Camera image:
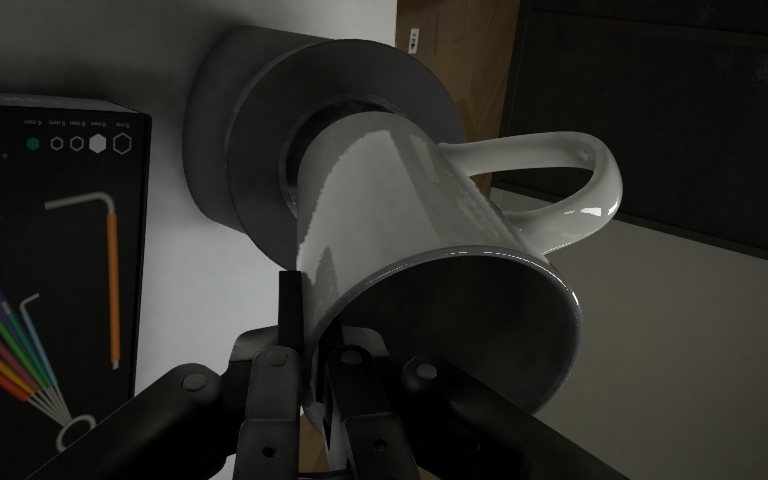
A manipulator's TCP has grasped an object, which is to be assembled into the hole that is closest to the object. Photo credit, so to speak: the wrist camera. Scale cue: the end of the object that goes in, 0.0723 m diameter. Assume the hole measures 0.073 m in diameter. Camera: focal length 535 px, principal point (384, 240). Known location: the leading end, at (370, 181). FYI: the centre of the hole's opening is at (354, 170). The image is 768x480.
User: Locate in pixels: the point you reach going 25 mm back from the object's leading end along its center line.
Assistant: (379, 205)
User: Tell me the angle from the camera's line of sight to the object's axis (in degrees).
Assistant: 27.4
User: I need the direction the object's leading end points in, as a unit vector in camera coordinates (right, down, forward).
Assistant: [-0.19, -0.52, 0.83]
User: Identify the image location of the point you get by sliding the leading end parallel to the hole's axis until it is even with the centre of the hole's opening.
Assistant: (355, 170)
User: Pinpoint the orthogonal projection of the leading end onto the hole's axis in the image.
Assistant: (368, 181)
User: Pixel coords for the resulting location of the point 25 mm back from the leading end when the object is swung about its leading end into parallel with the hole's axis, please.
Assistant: (385, 193)
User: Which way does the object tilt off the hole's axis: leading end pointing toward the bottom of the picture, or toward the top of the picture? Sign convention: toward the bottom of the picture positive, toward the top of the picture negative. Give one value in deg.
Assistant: -12.9
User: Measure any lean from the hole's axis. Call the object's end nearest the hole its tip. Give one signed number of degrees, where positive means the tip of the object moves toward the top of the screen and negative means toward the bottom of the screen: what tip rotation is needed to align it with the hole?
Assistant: -12.9
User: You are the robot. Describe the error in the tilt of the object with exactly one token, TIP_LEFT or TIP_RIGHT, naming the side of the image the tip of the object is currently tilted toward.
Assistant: TIP_RIGHT
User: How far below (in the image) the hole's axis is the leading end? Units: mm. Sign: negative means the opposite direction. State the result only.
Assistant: -0.1
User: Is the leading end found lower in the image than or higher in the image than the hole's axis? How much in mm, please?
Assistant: 0.1 mm higher
